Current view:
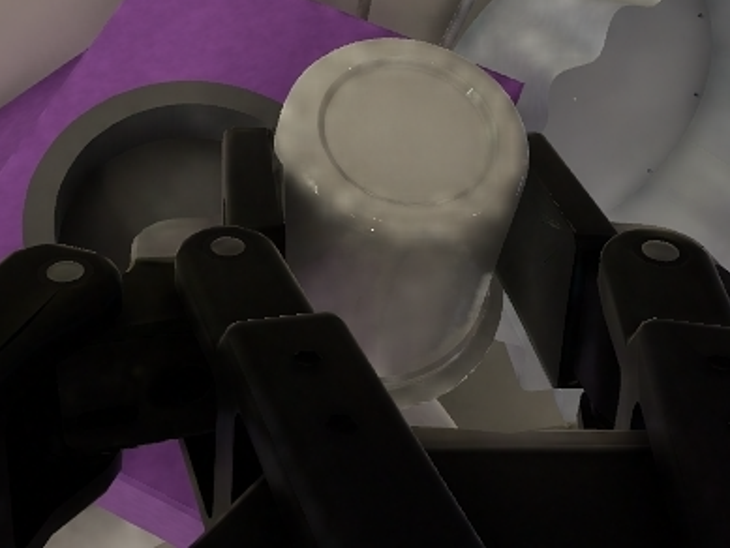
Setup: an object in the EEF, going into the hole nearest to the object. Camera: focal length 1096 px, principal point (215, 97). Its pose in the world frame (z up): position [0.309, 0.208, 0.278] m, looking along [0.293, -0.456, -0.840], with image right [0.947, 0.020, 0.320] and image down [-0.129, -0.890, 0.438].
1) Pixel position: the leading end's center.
(359, 273)
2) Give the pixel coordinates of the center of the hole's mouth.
(194, 217)
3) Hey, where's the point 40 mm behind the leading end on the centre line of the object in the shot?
(401, 147)
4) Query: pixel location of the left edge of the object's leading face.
(219, 242)
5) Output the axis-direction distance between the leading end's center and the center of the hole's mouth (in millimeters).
1.2 mm
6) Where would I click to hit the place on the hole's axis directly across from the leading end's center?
(194, 214)
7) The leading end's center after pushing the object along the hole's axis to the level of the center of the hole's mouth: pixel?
(358, 276)
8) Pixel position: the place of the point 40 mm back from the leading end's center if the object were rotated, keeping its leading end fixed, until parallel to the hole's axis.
(405, 147)
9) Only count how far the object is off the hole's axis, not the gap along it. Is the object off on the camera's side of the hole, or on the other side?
the camera's side
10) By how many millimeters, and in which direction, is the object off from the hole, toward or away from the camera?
4.2 mm toward the camera
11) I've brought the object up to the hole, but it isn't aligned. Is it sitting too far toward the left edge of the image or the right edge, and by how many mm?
The right edge, 30.4 mm
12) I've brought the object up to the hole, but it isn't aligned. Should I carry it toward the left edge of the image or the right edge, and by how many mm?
The left edge, 30.4 mm
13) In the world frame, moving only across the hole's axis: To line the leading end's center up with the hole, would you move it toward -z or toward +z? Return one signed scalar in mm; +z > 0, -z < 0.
-17.6
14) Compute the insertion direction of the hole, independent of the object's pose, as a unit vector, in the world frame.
[0.10, -0.89, -0.44]
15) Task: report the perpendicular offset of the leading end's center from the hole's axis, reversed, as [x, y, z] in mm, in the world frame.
[-24.4, 5.9, -17.6]
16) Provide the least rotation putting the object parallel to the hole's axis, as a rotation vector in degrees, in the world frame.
[0, 0, -1]
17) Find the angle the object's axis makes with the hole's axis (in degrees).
1 degree
